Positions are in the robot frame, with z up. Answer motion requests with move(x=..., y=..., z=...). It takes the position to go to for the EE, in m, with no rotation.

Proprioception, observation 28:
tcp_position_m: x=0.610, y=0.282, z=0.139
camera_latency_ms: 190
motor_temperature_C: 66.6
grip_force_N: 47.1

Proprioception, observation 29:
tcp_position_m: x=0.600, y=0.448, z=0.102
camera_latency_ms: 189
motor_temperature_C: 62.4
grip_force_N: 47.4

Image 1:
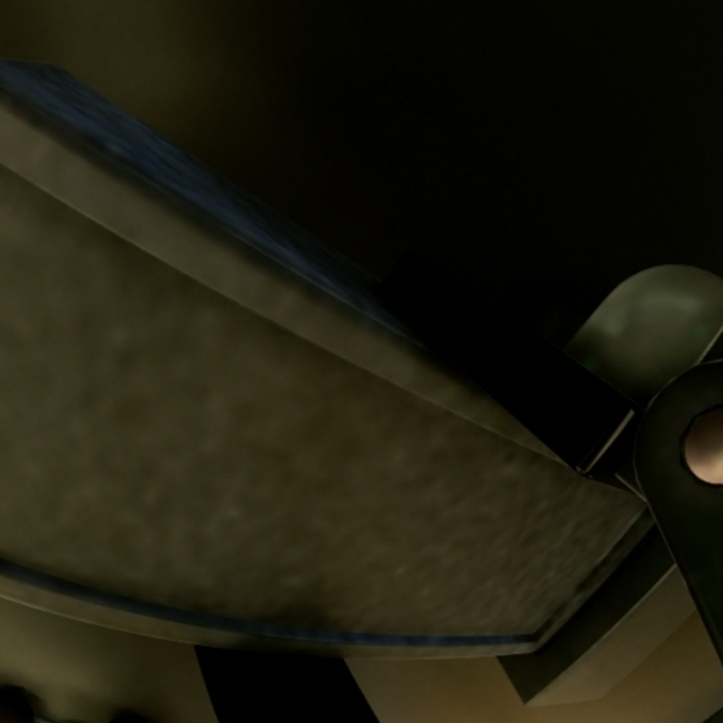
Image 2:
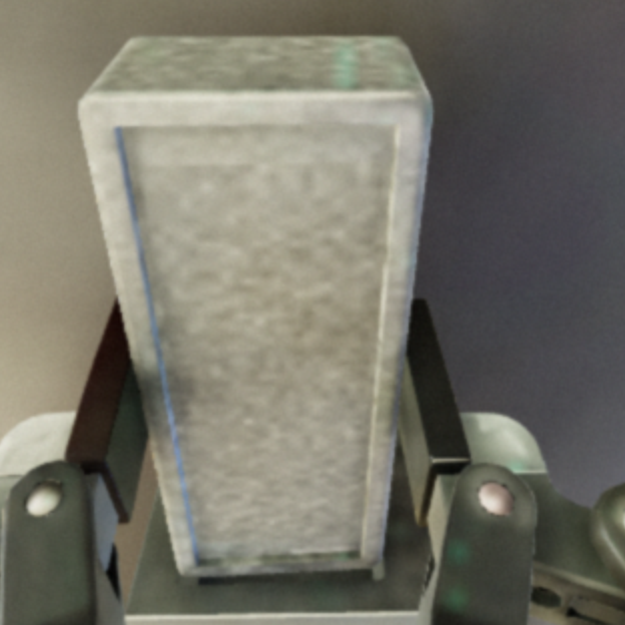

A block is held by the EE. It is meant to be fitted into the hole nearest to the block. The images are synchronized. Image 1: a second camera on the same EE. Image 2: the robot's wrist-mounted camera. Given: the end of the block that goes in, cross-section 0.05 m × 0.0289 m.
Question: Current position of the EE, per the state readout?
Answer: x=0.600, y=0.448, z=0.102

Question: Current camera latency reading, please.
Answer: 189 ms
